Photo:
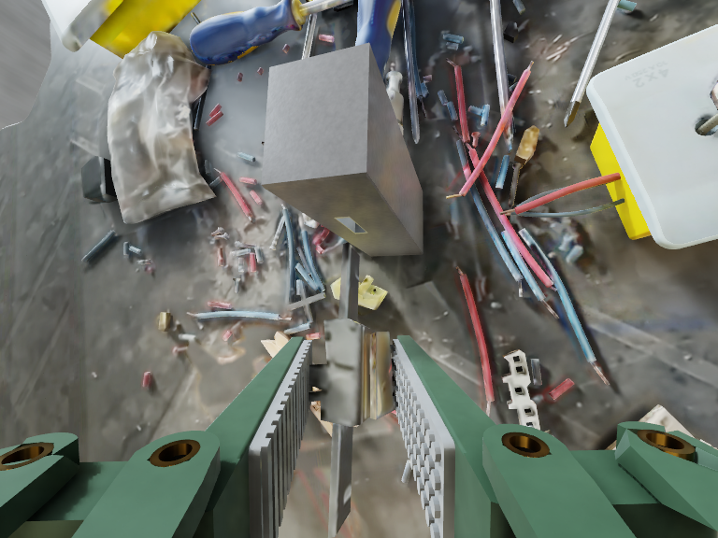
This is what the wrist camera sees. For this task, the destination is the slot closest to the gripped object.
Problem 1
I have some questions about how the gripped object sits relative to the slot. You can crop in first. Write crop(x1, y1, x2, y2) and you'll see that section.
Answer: crop(230, 170, 470, 410)
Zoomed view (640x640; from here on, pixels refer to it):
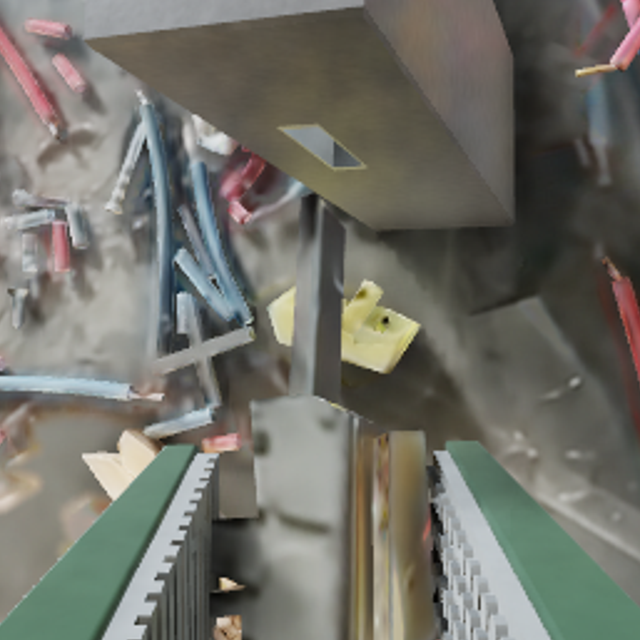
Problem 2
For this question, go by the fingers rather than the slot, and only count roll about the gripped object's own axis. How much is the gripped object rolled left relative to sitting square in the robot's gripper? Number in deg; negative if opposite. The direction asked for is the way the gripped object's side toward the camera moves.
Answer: 15
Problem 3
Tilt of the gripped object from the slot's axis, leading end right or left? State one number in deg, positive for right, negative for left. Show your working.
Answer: Leading end at [324, 212]
50 mm back along its center line: [316, 545]
If it were straight, that would be at [315, 541]
The difference has a component of 1.1 px right
At about 6.86 px/mm, that's 1.1 / 6.86 = 0.2 mm
Its rear end leans asin(0.2 / 50) = 0° that way
Answer: 0
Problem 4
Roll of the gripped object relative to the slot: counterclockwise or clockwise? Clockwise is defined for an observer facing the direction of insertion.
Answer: clockwise
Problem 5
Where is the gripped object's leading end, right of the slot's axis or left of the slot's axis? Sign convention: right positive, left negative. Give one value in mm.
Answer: 0.0
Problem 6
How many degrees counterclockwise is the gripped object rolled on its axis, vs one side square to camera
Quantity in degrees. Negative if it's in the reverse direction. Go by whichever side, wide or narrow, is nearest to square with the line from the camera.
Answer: 15
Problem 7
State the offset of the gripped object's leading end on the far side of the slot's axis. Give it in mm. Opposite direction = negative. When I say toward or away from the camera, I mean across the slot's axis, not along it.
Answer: 5.1
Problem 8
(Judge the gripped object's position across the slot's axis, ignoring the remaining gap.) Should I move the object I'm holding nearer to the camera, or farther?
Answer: I should move it nearer.
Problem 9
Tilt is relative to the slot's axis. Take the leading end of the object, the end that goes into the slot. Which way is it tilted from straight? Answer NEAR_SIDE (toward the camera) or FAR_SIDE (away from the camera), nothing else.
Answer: FAR_SIDE
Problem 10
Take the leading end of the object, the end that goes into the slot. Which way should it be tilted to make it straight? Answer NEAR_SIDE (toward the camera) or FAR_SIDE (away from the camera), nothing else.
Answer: NEAR_SIDE
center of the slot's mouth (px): [326, 149]
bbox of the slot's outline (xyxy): [283, 127, 361, 167]
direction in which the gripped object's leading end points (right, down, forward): [0.02, -0.97, 0.26]
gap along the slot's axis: 8.8 mm
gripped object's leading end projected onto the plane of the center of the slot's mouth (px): [326, 158]
